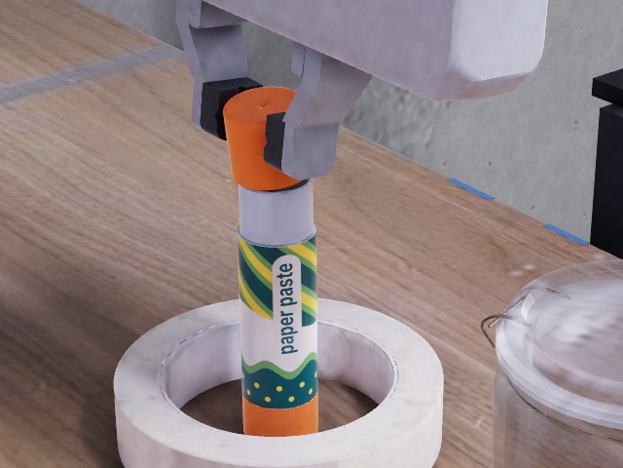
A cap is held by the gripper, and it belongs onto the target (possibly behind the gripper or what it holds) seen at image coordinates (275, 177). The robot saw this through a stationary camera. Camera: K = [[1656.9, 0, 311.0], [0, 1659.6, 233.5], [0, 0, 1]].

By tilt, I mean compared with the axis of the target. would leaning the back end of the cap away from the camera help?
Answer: yes
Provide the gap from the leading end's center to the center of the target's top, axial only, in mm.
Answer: 2.1
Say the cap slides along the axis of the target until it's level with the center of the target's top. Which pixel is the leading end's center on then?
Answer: (272, 175)
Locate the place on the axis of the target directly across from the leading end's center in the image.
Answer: (275, 172)
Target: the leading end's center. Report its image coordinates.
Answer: (272, 170)
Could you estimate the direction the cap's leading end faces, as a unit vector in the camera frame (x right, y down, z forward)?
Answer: [0.10, 0.85, 0.52]
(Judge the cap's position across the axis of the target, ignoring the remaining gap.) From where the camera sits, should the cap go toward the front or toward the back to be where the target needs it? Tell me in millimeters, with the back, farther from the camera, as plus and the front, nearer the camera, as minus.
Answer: -1.6 mm
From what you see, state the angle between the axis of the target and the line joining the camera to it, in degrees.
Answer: 66
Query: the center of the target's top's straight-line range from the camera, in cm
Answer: 54.3 cm
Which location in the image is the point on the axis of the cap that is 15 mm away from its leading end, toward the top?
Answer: (266, 129)
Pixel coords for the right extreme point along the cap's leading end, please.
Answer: (312, 165)
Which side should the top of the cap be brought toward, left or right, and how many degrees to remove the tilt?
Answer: Right, 5°
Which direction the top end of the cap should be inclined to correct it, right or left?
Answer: It should be inclined to the right.
